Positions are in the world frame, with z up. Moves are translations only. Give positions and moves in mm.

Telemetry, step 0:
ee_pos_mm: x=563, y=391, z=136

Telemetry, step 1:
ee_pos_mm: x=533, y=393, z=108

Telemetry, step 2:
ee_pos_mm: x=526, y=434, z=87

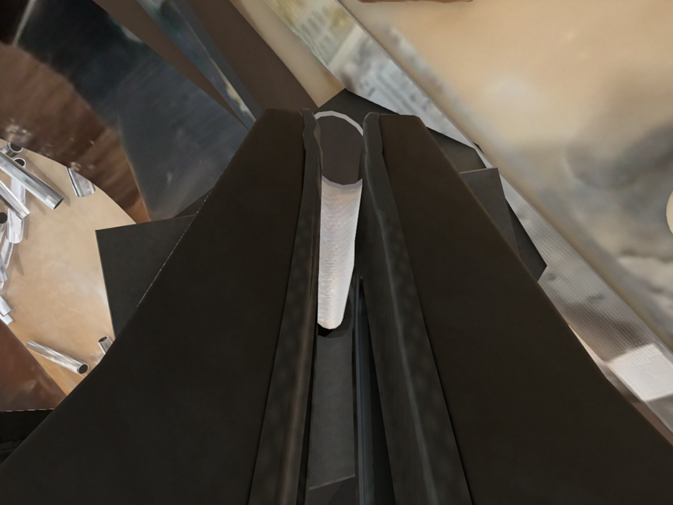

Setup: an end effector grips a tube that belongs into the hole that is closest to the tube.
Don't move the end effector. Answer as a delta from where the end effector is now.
x=0, y=0, z=0
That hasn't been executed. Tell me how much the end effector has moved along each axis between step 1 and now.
x=-7, y=41, z=-21
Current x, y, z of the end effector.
x=526, y=434, z=87
